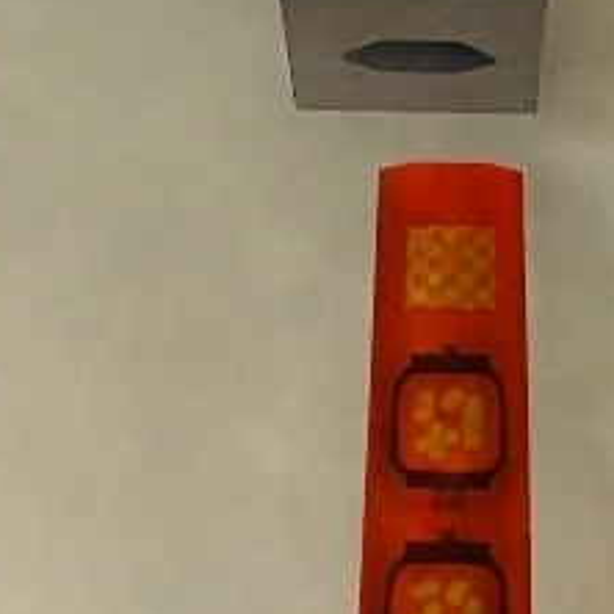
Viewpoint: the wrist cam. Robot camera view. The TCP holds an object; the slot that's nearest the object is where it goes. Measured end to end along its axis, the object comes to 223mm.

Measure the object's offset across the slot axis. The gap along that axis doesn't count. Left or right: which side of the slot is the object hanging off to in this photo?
right
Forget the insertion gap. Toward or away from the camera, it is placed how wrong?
Too far away from the camera
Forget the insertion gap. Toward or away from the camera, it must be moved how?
Toward the camera
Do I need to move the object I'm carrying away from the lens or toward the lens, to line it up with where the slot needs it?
I need to move it toward the lens.
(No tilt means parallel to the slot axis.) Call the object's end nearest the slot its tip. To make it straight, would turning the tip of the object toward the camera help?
No
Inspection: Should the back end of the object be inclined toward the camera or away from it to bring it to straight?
The back end should be inclined 3° toward the camera.
